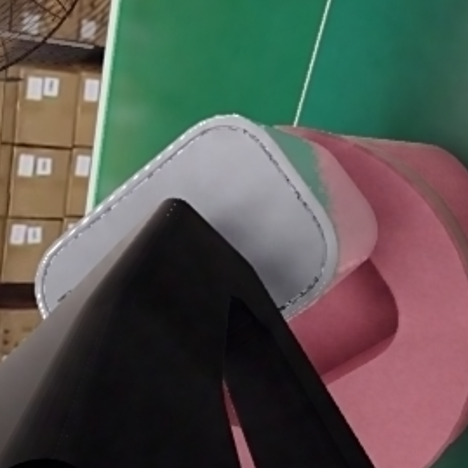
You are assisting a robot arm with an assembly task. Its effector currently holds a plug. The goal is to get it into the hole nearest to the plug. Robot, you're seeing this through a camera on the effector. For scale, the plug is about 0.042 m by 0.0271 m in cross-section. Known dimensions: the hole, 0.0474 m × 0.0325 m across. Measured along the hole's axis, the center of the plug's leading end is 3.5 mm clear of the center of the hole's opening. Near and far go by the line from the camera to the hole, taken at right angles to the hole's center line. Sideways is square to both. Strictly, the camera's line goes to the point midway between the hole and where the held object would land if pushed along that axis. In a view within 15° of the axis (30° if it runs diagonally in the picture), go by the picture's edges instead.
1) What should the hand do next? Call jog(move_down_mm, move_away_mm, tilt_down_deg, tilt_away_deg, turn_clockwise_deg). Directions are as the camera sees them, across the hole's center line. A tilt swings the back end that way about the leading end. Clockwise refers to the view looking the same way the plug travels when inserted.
jog(13.8, 7.0, -1, 4, 2)
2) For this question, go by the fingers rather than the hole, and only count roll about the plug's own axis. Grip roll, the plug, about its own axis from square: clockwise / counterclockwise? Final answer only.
Counterclockwise
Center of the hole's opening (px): [271, 318]
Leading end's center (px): [265, 243]
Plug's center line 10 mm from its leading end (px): [249, 248]
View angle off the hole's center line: 24°
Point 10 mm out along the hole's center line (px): [252, 330]
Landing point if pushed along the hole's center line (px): [271, 242]
